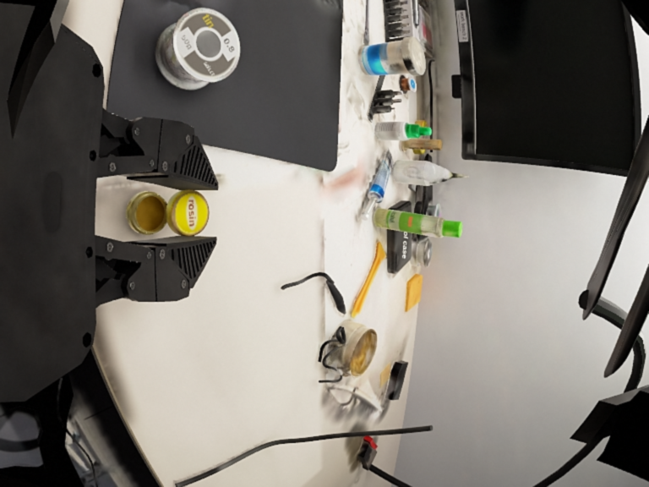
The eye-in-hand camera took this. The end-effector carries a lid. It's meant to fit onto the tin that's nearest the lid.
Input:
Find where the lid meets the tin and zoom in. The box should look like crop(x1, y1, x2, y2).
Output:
crop(100, 140, 220, 260)
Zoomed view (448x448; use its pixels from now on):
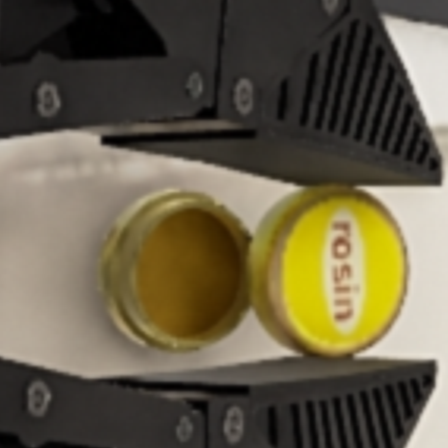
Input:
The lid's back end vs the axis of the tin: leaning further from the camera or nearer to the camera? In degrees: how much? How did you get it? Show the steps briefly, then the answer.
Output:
If it were straight, the lid would be seen about 30° from end-on
It's seen about 32° from end-on
Its back end leans 32 - 30 = 2° further from the camera, so its leading end points nearer to the camera
Final answer: 2° further
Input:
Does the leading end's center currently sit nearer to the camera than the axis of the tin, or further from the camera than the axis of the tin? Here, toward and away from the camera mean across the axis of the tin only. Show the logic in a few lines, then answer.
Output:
Leading end at (319, 271), tin at (196, 274)
Gap along the axis ≈ 19.4 mm
Pushed straight on, it lands at (270, 264)
Its miss has a component of 71.3 px further from the camera
Scale that way ≈ 4.69 px/mm
Offset = 71.3 / 4.69 = 15.2 mm
Final answer: further
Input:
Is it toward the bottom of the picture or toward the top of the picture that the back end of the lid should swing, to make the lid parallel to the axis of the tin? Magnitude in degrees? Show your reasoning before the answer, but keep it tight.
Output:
Leading end at (319, 271)
10 mm back along its center line: (349, 271)
If it were straight, that would be at (347, 275)
The difference has a component of 4.6 px toward the top of the picture
At about 5.91 px/mm, that's 4.6 / 5.91 = 0.8 mm
Its back end leans asin(0.8 / 10) = 5° that way, so its leading end points toward the bottom of the picture
Final answer: 5° down
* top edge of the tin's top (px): (208, 200)
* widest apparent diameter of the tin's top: 148 px
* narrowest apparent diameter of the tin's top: 129 px
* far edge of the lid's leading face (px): (386, 282)
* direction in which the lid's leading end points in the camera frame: [-0.83, -0.07, 0.56]
